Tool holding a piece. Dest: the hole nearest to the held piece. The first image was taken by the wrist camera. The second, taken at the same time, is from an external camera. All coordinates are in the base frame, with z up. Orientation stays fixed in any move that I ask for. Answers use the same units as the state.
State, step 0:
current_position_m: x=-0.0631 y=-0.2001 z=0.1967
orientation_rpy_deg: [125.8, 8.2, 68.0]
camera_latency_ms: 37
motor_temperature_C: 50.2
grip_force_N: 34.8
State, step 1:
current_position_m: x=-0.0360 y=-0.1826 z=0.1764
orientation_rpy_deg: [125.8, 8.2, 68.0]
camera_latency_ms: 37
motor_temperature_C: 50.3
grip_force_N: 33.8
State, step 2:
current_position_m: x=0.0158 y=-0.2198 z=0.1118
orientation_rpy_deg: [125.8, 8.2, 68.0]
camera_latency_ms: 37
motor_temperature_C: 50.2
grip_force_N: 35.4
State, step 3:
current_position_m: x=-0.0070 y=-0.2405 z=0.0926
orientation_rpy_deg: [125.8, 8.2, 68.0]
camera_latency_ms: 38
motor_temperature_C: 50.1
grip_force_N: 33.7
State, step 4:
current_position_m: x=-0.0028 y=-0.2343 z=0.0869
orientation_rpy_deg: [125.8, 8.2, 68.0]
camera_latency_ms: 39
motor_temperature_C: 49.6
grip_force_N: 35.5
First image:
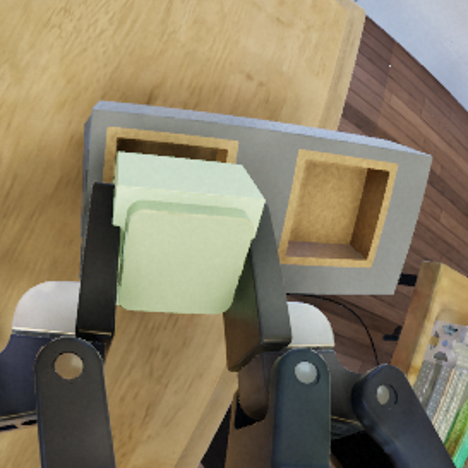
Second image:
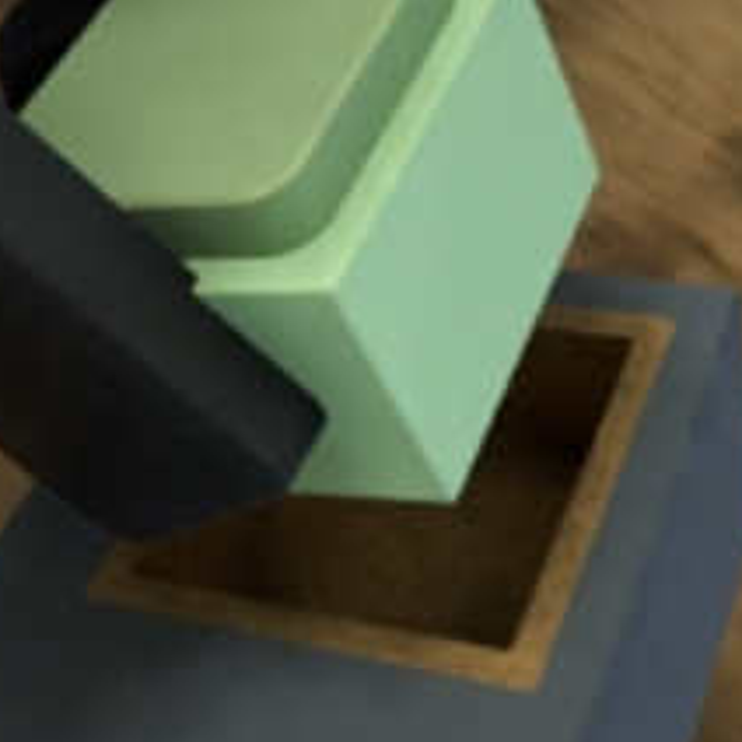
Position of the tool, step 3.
x=-0.0070 y=-0.2405 z=0.0926

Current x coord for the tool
-0.0028

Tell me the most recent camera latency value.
39 ms

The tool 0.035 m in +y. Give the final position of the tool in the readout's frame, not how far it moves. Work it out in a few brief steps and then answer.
Now at x=-0.0028 y=-0.2343 z=0.0869
Move by x=0.0000 y=0.0350 z=0.0000
x: -0.0028 + 0.0000 = -0.0028
y: -0.2343 + 0.0350 = -0.1993
z: 0.0869 + 0.0000 = 0.0869
Answer: x=-0.0028 y=-0.1993 z=0.0869
